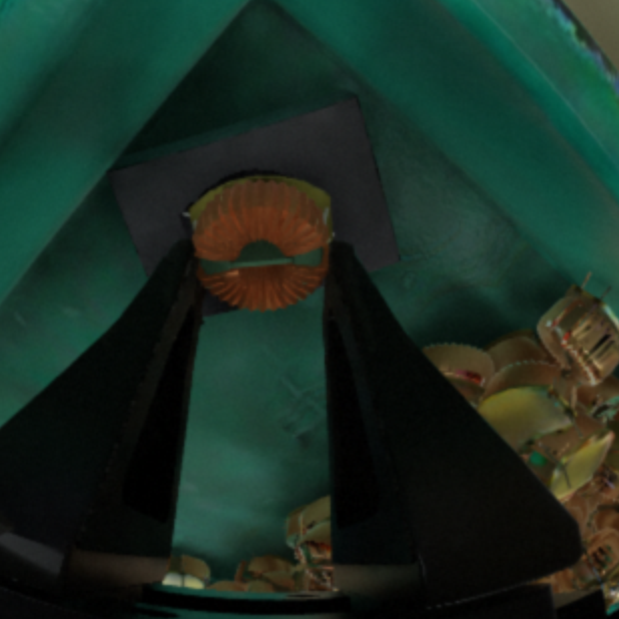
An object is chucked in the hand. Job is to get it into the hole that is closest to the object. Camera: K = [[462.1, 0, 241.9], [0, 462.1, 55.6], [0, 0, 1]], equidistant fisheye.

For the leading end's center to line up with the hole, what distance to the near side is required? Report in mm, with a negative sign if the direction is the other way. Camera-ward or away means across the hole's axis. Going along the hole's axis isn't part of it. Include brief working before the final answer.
Leading end at (261, 227), hole at (257, 228)
Gap along the axis ≈ 4.4 mm
Pushed straight in, it lands at (261, 220)
Its miss has a component of 8.0 px to the near side
Scale that way ≈ 3.66 px/mm
Offset = 8.0 / 3.66 = 2.2 mm
Answer: -2.2
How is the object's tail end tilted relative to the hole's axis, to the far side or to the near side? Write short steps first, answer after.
If it were straight, the object would be seen about 22° from end-on
It's seen about 31° from end-on
Its tail end leans 31 - 22 = 9° to the far side, so its leading end points to the near side
Answer: far side
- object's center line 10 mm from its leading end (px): (259, 250)
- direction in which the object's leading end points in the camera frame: [0.07, -0.18, 0.98]
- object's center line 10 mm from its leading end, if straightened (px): (261, 244)
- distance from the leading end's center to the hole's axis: 2.4 mm
